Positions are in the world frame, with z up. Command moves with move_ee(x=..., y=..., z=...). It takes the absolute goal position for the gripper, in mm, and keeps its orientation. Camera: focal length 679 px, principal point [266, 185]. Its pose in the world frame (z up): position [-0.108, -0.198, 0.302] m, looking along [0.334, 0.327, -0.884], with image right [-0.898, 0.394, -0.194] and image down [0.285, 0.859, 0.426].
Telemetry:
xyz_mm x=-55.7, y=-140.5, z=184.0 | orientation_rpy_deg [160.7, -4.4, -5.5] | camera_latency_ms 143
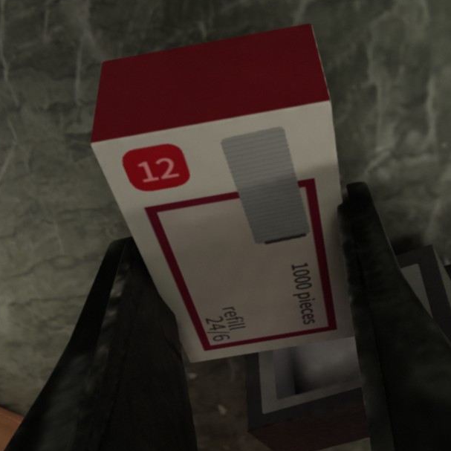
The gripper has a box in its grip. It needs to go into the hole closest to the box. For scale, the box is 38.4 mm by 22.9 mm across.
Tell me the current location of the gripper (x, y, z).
x=-55.7, y=-140.5, z=184.0
